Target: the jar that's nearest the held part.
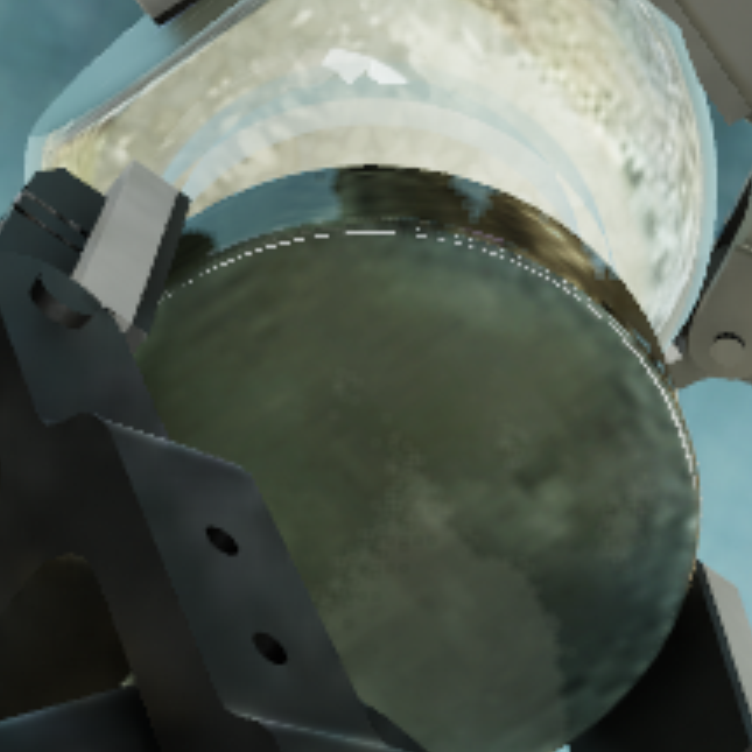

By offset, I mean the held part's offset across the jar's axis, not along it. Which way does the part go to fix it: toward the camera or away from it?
Toward the camera, 3 mm.
